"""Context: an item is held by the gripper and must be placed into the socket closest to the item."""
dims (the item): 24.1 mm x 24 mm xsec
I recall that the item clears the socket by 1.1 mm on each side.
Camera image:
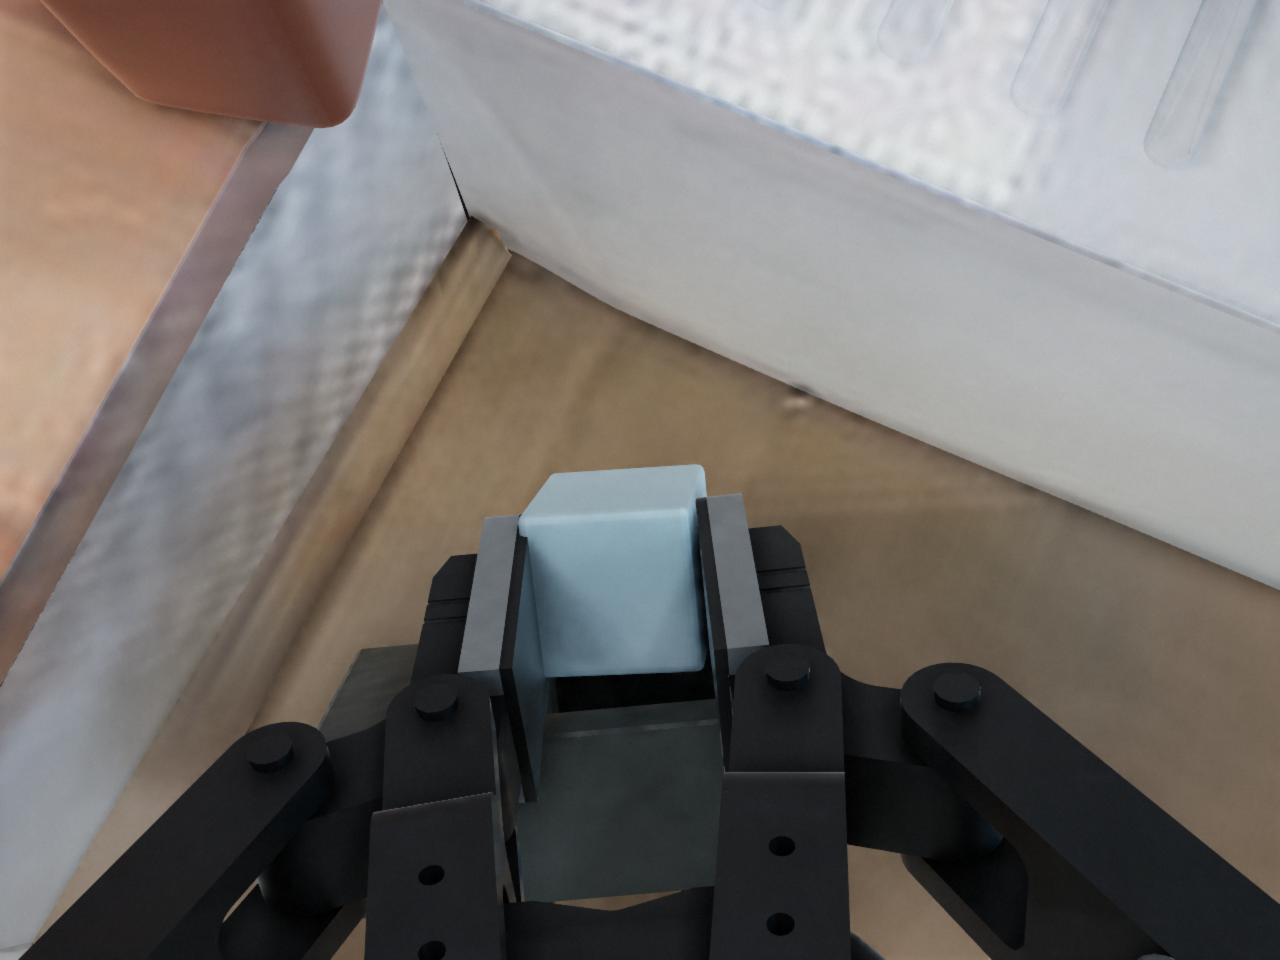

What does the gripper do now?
Twist the item 8° counterclockwise, as seen from its tail end. Move the item 3.3 mm to the far side. Then guide it straight in.

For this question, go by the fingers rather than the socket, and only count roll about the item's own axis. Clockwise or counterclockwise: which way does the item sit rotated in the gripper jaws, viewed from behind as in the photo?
Clockwise

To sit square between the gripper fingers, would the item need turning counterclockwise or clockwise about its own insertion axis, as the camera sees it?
Counterclockwise
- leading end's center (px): [631, 644]
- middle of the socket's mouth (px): [632, 670]
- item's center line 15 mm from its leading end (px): [621, 548]
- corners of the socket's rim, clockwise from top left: [551, 646], [713, 631], [723, 697], [540, 714]
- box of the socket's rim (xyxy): [540, 631, 723, 714]
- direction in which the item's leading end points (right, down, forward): [0.10, 0.96, 0.25]
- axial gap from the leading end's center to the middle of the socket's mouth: 5.5 mm
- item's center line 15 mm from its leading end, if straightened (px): [621, 548]
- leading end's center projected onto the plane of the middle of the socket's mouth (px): [635, 678]
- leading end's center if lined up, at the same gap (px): [628, 636]
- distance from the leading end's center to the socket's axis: 3.3 mm
